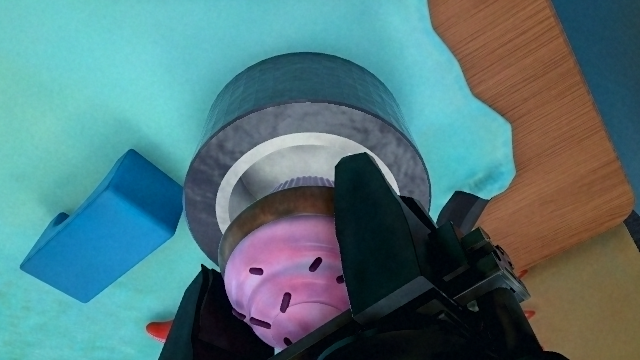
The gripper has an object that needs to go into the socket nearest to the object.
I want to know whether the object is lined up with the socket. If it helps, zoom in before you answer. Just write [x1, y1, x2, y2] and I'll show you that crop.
[140, 30, 470, 360]
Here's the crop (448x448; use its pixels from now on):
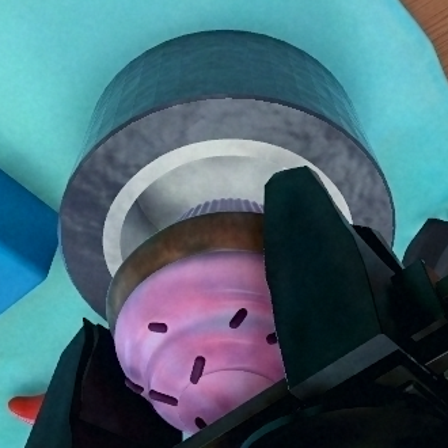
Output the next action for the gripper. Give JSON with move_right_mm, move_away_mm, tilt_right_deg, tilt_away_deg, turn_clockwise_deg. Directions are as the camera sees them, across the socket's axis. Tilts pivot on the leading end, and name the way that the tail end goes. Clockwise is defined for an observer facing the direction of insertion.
{"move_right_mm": -0.3, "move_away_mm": 2.8, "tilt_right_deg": 1, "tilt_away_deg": 1, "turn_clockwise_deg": 0}
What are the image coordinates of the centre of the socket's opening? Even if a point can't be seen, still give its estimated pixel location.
(228, 249)
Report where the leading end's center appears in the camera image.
(230, 247)
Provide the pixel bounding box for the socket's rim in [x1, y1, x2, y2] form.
[119, 155, 336, 324]
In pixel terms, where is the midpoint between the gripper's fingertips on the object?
(219, 285)
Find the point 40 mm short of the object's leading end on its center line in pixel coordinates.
(232, 380)
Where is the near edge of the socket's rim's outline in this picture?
(225, 155)
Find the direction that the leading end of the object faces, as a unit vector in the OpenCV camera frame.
[-0.03, -0.56, 0.83]
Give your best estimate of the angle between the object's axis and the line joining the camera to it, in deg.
38 deg
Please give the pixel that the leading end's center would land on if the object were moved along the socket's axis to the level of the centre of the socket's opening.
(229, 240)
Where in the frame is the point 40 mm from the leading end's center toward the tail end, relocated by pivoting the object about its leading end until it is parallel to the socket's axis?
(235, 384)
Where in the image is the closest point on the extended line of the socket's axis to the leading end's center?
(229, 256)
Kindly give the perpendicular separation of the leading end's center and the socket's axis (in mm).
2.8 mm
